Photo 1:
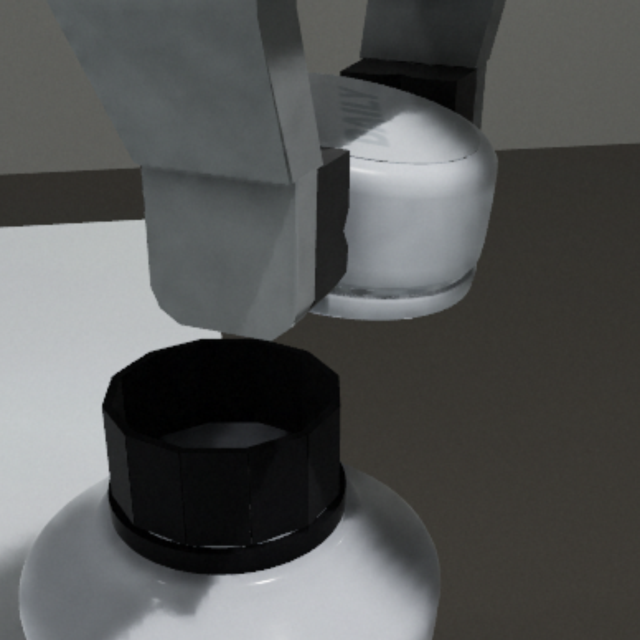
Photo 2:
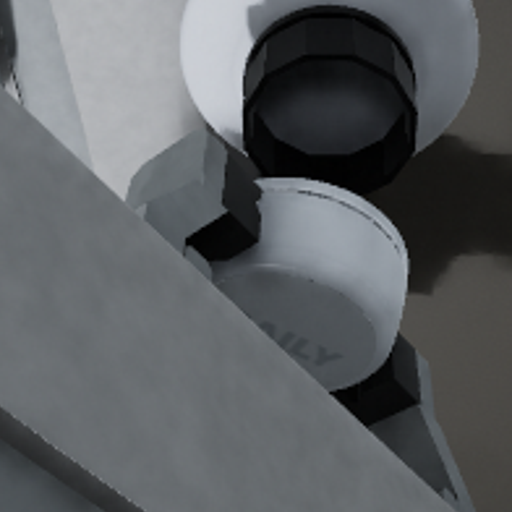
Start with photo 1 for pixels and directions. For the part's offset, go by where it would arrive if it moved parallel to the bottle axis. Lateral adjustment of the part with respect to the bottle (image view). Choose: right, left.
Left

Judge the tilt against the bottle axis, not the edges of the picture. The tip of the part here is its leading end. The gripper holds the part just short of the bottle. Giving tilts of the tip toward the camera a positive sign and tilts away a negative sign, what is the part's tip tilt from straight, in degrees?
-3°

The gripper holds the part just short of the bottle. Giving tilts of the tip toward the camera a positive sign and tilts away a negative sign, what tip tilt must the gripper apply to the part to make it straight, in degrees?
+3°

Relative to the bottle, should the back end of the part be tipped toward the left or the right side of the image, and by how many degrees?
Toward the left side, 11 degrees

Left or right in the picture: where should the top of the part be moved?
Left

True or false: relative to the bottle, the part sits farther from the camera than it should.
True
